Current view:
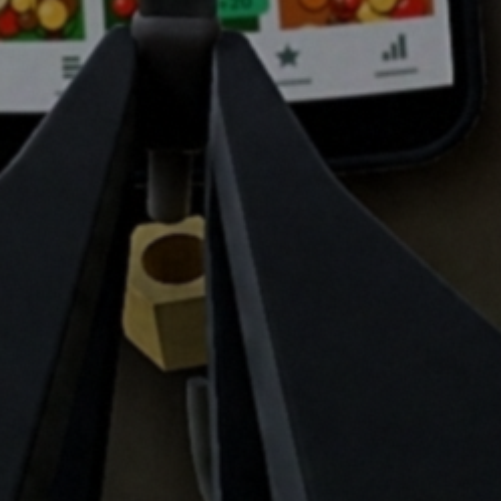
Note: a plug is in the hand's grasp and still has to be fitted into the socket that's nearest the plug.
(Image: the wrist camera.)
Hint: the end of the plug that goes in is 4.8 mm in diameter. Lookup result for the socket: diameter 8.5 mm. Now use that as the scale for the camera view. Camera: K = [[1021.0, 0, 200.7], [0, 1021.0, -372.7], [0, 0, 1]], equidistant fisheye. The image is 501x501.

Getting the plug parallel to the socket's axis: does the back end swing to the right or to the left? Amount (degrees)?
Left, 7°
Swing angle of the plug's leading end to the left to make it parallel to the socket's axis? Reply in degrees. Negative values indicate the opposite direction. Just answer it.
-7
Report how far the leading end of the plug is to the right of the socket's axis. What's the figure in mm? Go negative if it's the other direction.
0
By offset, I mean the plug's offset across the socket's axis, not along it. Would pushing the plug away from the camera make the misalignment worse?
Yes
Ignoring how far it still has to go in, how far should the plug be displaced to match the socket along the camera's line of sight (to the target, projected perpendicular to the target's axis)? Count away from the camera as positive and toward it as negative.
-3 mm
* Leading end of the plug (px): [168, 210]
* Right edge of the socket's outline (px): [213, 253]
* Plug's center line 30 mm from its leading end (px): [177, 9]
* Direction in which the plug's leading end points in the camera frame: [-0.05, 0.97, 0.24]
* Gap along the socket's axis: 6 mm
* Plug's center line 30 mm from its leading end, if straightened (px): [141, 9]
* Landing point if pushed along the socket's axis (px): [173, 241]
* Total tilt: 7°
